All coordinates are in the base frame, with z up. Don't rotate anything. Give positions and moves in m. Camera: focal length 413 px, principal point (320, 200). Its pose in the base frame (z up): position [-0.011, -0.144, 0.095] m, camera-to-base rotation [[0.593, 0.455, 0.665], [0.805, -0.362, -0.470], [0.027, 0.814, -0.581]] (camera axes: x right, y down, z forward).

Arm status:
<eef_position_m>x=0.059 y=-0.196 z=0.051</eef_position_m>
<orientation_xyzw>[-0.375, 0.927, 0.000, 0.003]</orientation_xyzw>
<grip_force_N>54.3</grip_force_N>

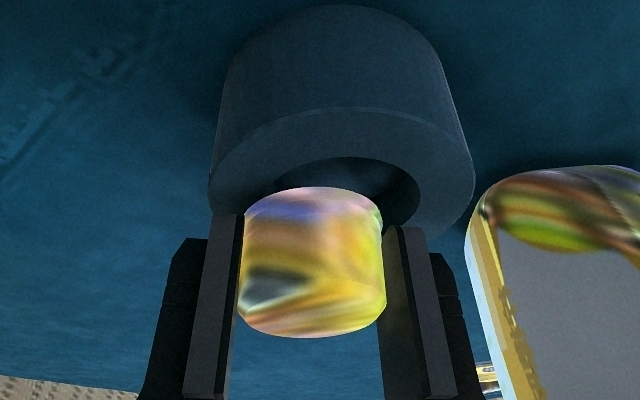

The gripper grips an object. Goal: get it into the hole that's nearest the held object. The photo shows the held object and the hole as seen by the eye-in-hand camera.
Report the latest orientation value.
[-0.375, 0.927, 0.000, 0.003]
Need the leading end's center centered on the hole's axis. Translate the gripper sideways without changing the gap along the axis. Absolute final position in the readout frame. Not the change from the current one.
x=0.062 y=-0.189 z=0.051
